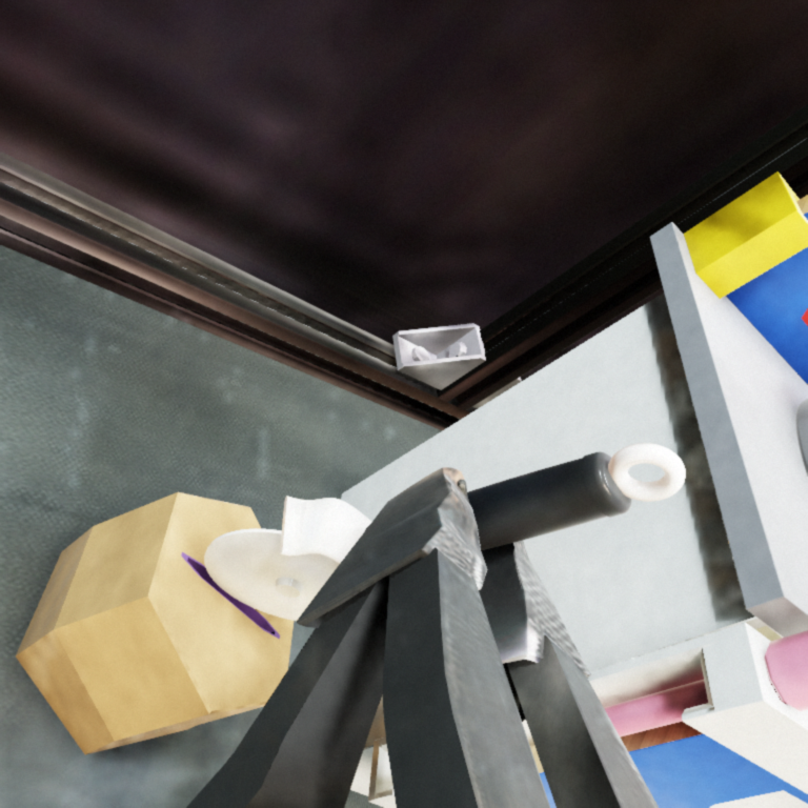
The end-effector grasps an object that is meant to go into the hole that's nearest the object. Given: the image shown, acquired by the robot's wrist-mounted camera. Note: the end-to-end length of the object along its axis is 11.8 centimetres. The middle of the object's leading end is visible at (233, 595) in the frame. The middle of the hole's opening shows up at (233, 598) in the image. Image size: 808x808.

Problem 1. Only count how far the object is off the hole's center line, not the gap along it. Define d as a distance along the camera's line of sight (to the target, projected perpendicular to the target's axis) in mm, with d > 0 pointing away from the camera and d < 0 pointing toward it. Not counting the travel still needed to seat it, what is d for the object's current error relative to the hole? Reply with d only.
-2
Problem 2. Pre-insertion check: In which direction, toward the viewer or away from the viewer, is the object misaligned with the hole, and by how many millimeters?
Toward the viewer, 2 mm
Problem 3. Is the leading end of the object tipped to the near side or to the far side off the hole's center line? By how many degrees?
Far side, 15°
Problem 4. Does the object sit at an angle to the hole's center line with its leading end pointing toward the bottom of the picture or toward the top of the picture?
Up
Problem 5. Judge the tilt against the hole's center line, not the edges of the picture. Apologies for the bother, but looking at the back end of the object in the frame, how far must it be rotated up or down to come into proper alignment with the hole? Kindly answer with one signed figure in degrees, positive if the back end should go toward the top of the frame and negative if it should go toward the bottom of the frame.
+2°
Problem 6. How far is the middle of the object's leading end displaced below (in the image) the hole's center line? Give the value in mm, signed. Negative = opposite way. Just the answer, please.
-1
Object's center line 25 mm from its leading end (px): (302, 576)
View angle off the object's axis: 41°
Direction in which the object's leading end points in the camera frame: [-0.77, 0.32, 0.55]
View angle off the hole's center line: 56°
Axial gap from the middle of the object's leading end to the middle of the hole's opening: 2 mm
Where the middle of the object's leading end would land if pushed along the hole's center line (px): (228, 597)
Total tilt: 15°
